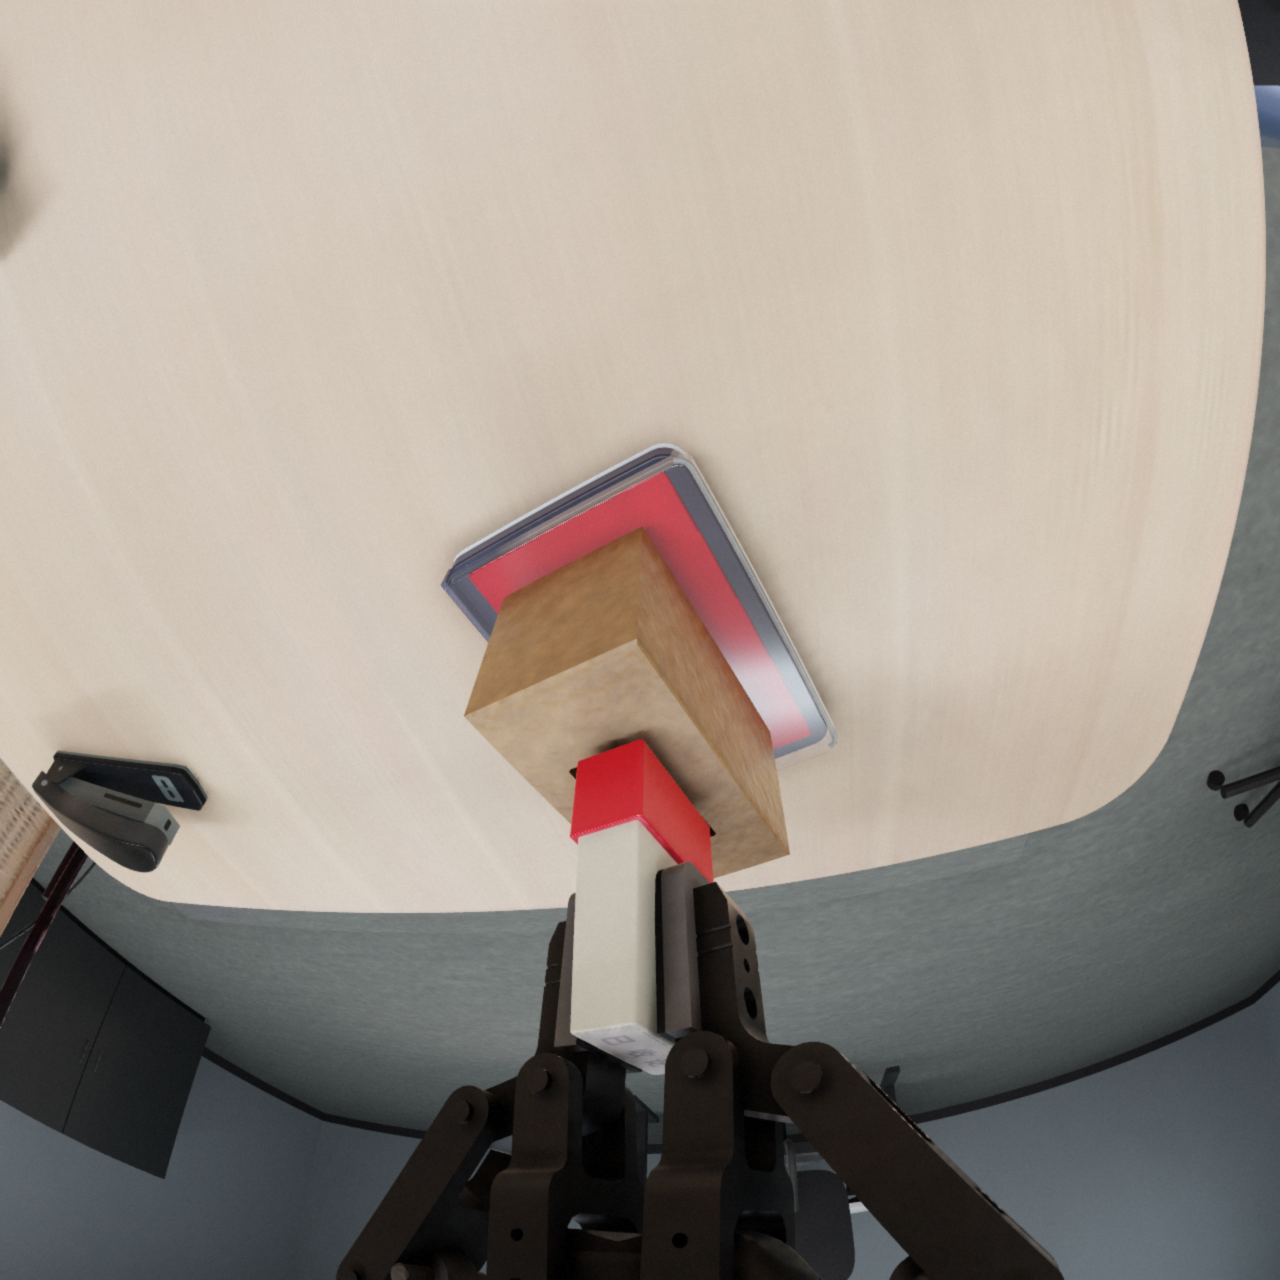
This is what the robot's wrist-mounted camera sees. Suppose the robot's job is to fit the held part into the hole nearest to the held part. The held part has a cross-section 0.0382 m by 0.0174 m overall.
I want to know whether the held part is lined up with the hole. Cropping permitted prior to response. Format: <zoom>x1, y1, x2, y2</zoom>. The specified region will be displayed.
<zoom>450, 580, 1100, 1230</zoom>
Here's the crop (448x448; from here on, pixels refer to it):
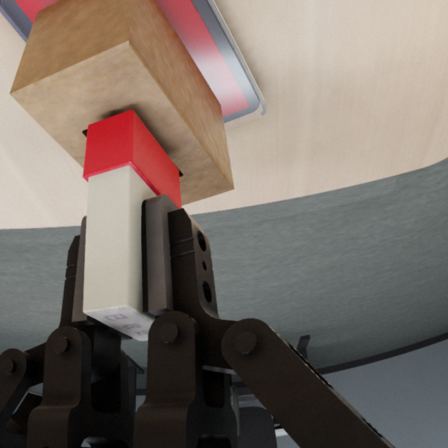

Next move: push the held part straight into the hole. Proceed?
Not yet. Move the held part 10.4 mm to the far side. Then push it straight in.

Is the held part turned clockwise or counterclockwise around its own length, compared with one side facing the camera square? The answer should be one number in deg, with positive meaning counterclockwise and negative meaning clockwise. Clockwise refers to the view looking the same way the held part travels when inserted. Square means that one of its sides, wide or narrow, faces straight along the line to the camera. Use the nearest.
28

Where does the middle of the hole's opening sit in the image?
(135, 155)

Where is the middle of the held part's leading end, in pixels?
(135, 149)

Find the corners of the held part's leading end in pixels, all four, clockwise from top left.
(86, 124), (132, 108), (179, 170), (138, 183)

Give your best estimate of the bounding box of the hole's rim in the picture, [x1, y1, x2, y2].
[80, 112, 184, 190]

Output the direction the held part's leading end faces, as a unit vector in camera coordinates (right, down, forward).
[0.01, -0.60, 0.80]

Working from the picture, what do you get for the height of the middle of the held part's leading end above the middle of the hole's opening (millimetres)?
5.8

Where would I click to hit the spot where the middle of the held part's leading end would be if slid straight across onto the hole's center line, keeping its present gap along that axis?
(134, 167)

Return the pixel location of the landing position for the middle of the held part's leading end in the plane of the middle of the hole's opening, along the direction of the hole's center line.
(136, 137)

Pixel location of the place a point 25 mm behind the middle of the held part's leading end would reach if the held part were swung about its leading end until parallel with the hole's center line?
(134, 208)
